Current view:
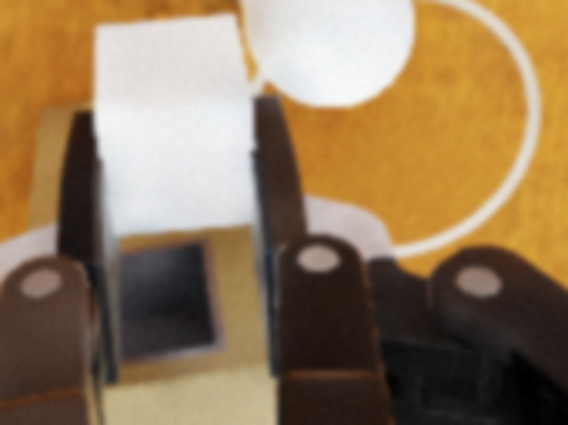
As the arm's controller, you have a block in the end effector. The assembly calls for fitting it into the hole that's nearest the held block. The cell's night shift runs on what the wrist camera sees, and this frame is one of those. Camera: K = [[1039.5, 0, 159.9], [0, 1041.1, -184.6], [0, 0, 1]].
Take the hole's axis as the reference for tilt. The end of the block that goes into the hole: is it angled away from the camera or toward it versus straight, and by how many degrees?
Away from the camera, 9°
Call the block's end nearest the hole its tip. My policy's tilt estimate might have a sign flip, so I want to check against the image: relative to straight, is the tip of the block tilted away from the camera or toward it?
The tip is tilted away from the camera.
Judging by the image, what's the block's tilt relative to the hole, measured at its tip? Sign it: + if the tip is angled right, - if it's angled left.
-4°
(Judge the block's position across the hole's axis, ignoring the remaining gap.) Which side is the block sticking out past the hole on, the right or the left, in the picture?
right
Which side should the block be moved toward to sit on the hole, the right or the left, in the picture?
left
